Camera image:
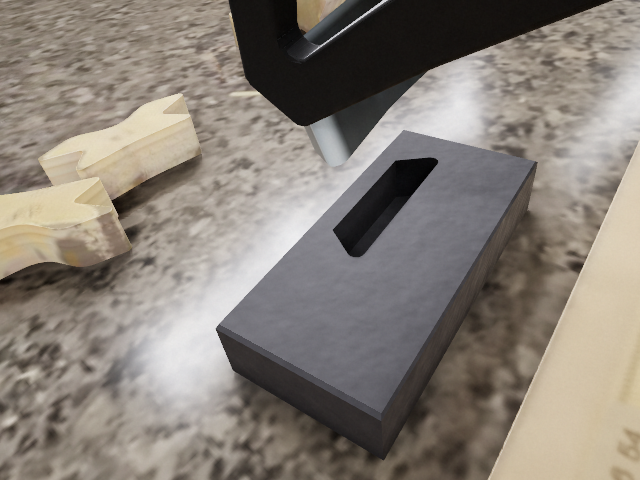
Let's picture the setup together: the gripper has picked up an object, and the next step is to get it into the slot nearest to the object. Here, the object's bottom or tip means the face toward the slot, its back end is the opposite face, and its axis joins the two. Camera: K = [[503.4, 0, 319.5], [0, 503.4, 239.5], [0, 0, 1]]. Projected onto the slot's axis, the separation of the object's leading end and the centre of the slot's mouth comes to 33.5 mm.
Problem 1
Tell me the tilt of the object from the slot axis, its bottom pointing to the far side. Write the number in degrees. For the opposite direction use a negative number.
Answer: -7

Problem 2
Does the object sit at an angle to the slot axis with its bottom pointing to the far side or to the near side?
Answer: Near side

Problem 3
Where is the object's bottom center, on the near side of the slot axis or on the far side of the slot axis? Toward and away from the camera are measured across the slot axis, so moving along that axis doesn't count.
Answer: Near side

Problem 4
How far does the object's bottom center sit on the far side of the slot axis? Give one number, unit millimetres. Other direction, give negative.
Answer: -8.7

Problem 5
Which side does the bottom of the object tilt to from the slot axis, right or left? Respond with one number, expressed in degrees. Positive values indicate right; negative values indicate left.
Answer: 16

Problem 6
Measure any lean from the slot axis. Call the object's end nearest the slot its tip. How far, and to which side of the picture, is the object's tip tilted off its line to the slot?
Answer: 16° to the right

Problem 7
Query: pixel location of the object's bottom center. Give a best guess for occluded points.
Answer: (376, 106)

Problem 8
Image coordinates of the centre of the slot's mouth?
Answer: (384, 198)

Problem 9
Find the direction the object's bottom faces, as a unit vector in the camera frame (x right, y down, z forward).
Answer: [0.38, 0.75, 0.53]

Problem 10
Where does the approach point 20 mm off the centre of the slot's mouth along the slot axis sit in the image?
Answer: (382, 137)

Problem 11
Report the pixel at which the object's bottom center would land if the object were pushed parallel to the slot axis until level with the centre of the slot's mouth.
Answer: (381, 219)

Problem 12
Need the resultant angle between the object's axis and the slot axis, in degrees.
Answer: 18°
